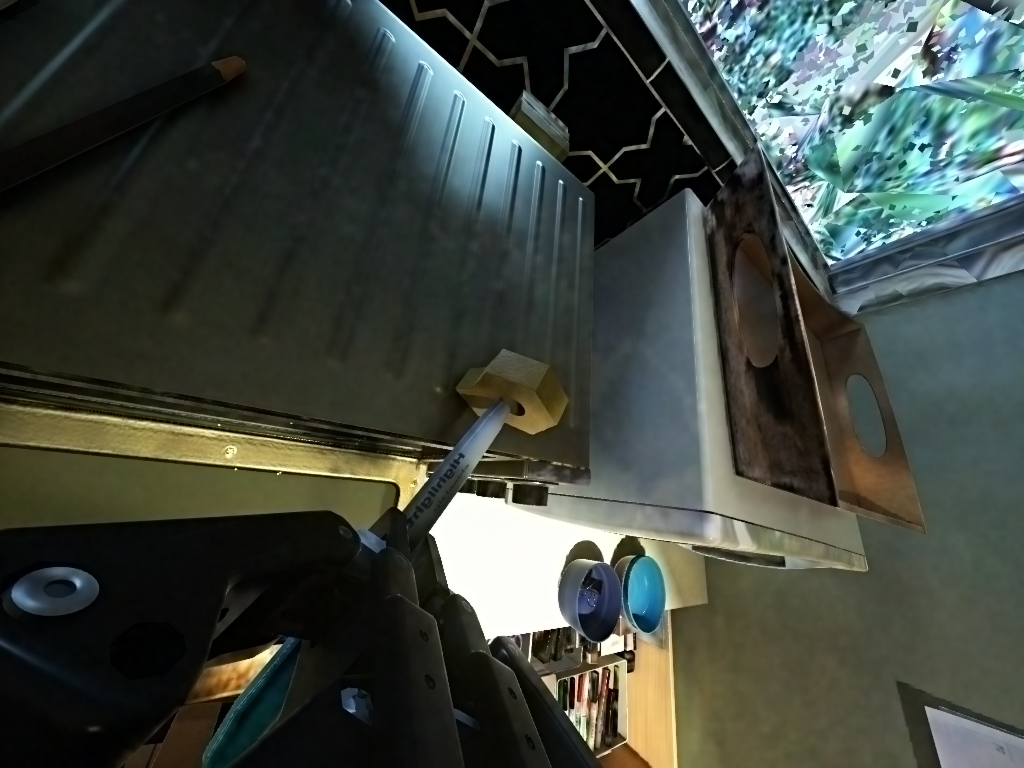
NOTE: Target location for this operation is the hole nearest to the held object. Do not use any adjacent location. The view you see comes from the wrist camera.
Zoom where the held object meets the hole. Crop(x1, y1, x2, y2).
crop(440, 370, 540, 470)
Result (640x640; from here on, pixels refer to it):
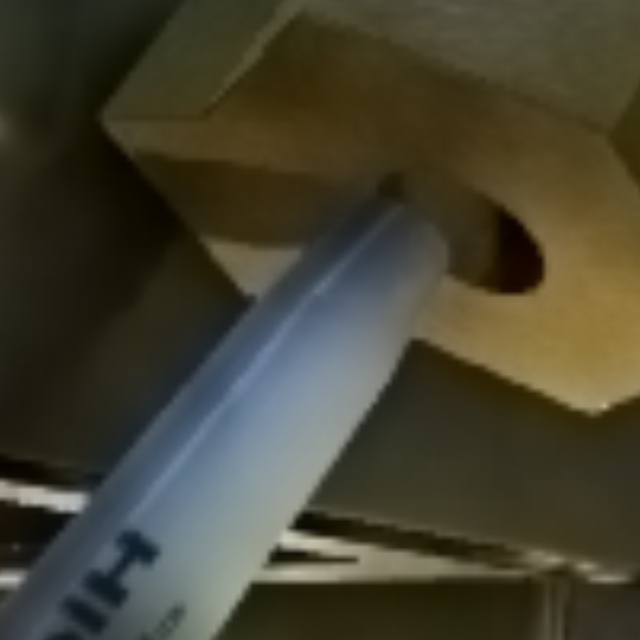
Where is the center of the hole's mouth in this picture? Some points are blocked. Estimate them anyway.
[459, 233]
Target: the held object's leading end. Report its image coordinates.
[405, 232]
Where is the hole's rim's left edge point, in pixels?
[376, 183]
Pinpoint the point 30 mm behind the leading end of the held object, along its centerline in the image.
[192, 512]
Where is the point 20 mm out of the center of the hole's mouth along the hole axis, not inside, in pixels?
[342, 428]
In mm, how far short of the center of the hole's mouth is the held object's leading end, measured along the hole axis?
1.3 mm
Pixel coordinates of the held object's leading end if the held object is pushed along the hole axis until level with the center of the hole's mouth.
[412, 220]
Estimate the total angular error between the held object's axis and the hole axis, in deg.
5°
